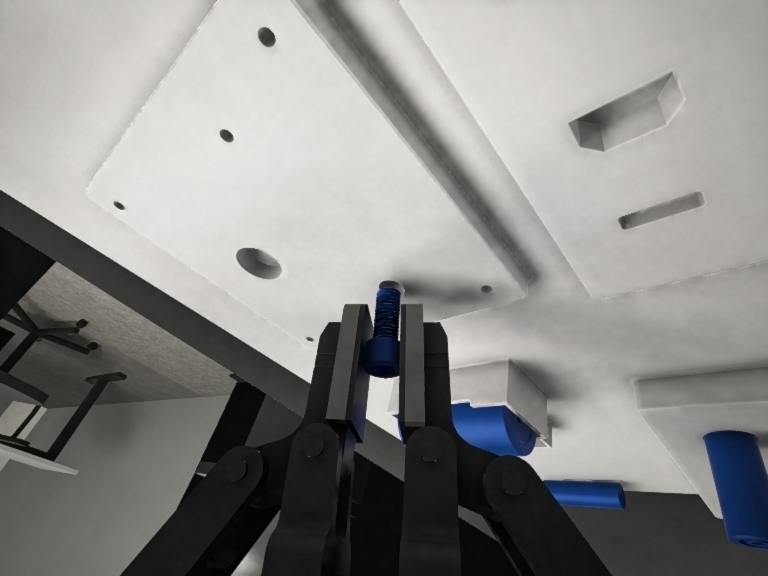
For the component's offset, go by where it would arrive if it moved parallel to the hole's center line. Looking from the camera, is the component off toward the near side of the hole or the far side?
Near side
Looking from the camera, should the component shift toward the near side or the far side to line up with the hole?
Far side
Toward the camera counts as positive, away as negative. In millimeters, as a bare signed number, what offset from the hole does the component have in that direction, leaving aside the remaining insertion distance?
1.7
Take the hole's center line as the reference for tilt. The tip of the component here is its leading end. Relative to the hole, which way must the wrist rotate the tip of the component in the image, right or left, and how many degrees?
Right, 9 degrees
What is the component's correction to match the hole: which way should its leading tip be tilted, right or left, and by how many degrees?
Right, 9 degrees
